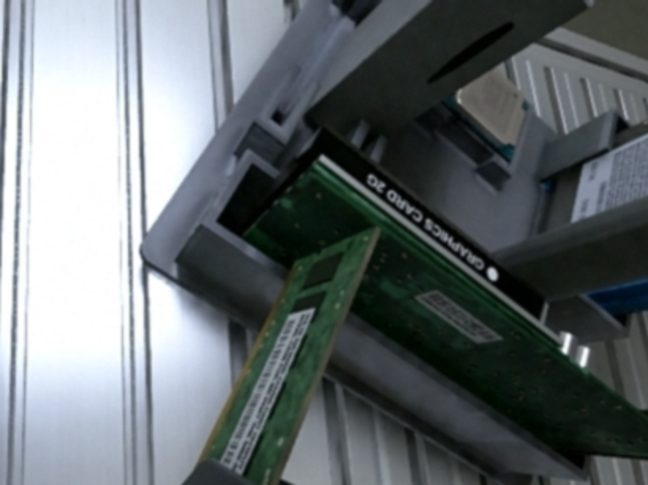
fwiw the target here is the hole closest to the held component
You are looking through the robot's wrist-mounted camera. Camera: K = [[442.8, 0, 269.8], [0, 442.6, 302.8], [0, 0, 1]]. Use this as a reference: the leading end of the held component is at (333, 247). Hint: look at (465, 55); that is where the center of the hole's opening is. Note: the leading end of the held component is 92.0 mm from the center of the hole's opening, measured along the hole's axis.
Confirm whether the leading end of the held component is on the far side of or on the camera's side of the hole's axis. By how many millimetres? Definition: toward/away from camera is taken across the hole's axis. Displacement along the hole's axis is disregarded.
6.0 mm to the camera's side
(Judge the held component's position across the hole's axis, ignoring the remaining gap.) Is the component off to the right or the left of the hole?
It's off to the left.
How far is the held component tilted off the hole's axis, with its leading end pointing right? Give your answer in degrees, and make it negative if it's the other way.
-1
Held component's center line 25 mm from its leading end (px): (294, 333)
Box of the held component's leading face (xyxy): [295, 225, 381, 264]
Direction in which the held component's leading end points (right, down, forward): [0.41, -0.82, 0.41]
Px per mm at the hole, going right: 3.1
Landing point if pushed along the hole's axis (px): (437, 26)
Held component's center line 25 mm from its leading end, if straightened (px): (292, 334)
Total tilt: 2°
